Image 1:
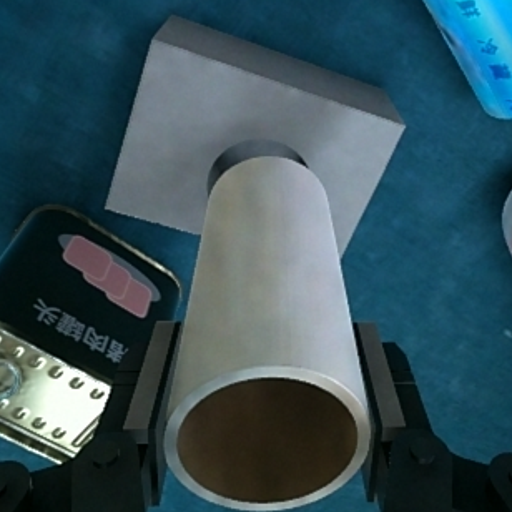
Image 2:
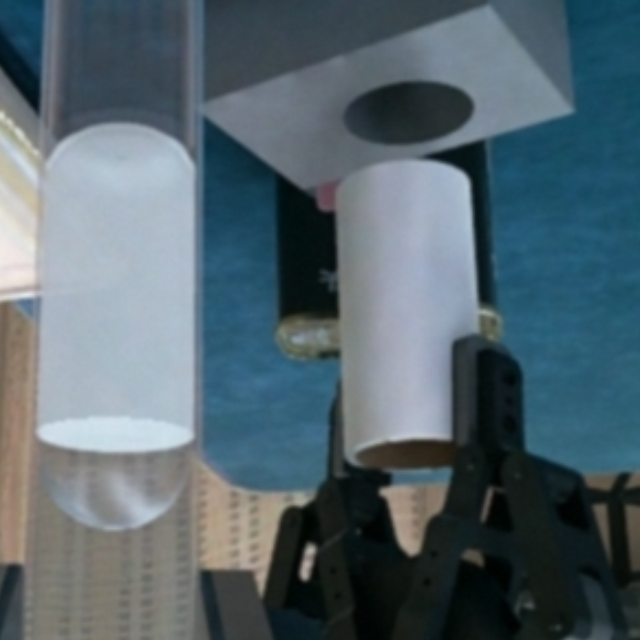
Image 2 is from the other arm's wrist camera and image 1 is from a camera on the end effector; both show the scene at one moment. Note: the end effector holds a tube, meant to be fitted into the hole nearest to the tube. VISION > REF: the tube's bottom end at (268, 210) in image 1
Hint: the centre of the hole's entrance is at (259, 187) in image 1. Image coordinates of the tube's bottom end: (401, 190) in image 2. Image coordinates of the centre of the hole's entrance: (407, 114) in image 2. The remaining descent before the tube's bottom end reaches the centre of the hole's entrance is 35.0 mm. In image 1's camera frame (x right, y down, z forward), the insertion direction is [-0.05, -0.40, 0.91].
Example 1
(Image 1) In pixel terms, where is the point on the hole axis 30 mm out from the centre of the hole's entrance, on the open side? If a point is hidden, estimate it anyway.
(258, 224)
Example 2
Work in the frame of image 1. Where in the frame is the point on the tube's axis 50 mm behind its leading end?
(268, 300)
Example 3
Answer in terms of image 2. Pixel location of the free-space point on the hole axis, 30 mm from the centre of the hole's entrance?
(411, 188)
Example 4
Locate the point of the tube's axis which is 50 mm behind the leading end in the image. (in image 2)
(408, 323)
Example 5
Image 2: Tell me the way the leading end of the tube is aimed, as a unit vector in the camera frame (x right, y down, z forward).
[0.02, -0.95, 0.30]
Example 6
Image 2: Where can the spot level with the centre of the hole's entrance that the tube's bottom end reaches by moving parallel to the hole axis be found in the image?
(397, 102)
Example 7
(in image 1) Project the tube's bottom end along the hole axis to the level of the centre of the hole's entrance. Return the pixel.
(268, 168)
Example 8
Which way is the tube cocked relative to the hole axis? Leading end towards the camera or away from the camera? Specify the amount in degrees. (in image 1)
0°
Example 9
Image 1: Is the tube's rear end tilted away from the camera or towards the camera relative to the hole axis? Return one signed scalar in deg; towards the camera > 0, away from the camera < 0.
0
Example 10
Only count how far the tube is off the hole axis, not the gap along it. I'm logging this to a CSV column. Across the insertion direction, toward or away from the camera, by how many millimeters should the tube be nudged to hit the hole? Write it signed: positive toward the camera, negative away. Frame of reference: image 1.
-9
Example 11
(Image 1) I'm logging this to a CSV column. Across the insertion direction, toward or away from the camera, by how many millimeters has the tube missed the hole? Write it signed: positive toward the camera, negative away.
9
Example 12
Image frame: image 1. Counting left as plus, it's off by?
-4 mm
